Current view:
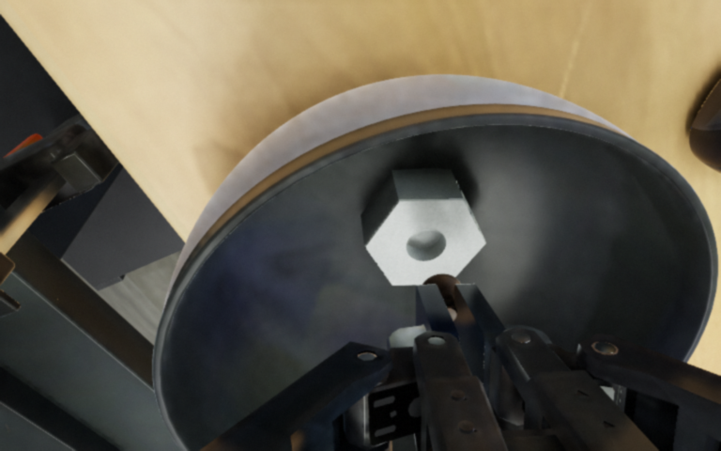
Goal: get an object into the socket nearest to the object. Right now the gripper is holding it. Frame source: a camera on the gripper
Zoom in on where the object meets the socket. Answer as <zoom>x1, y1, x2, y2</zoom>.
<zoom>340, 210, 480, 350</zoom>
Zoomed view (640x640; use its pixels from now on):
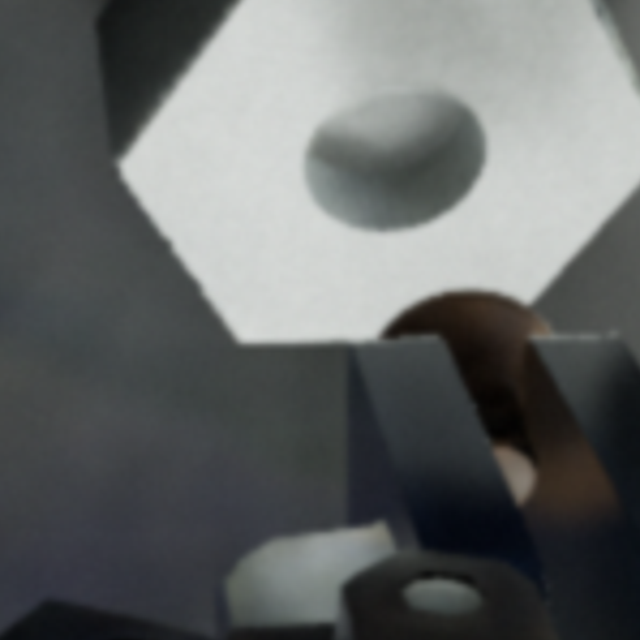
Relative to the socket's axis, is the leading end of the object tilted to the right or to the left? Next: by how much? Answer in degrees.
Right, 1°
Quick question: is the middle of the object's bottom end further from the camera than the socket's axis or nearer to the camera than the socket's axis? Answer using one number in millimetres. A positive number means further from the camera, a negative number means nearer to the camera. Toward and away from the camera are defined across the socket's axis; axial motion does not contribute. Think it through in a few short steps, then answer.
Leading end at [460, 364], socket at [394, 159]
Gap along the axis ≈ 22.5 mm
Pushed straight in, it lands at [409, 189]
Its miss has a component of 32.0 px further from the camera
Scale that way ≈ 8.9 px/mm
Offset = 32.0 / 8.9 = 3.6 mm
So: 3.6
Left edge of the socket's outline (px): [305, 184]
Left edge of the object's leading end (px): [367, 389]
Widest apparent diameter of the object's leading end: 194 px
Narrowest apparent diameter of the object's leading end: 151 px
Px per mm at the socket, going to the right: 11.6
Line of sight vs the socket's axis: 39°
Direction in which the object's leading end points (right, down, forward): [-0.02, -0.50, 0.87]
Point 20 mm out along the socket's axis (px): [439, 313]
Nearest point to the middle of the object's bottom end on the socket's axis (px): [445, 334]
